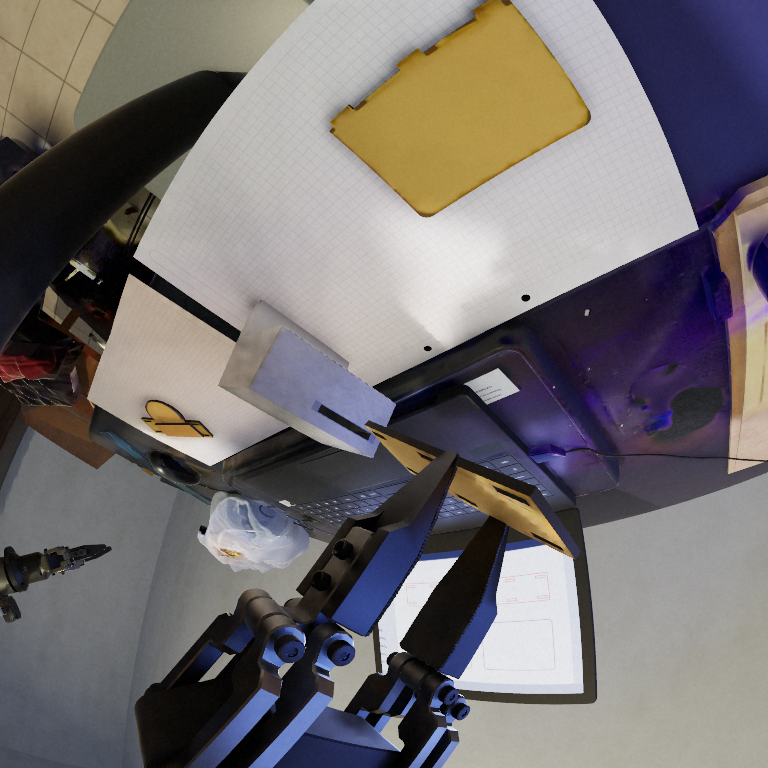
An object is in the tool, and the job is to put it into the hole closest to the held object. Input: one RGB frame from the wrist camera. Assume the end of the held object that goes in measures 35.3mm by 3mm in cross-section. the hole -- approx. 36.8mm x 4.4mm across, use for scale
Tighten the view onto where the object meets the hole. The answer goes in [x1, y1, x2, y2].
[200, 220, 660, 680]
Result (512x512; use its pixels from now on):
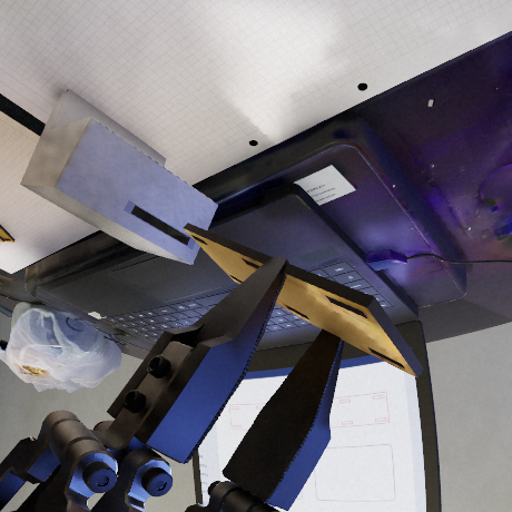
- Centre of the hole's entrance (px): (162, 226)
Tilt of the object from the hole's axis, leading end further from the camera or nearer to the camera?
Further
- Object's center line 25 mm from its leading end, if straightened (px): (252, 261)
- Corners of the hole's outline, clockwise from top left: (135, 204), (190, 237), (187, 245), (131, 213)
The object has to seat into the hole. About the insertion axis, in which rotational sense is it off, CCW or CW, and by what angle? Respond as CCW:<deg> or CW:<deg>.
CW:15.7
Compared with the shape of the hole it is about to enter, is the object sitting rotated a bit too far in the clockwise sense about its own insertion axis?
Yes
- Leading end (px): (211, 252)
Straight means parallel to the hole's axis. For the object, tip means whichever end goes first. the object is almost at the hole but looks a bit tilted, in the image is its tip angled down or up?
its tip is angled up.
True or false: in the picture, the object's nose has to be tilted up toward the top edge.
False
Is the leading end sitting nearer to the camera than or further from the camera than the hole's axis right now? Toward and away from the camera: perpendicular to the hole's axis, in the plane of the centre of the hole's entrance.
Further
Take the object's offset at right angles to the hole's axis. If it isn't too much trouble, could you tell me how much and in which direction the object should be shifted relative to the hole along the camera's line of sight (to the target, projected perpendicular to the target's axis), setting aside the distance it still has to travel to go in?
4.4 mm toward the camera
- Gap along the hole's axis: 34.9 mm
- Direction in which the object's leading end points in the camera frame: [-0.42, -0.07, 0.90]
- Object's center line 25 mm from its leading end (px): (239, 267)
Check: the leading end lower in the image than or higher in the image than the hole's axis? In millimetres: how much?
Lower, 7.3 mm
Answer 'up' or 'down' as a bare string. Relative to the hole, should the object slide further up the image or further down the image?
up
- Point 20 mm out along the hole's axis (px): (186, 230)
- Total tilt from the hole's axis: 13.6°
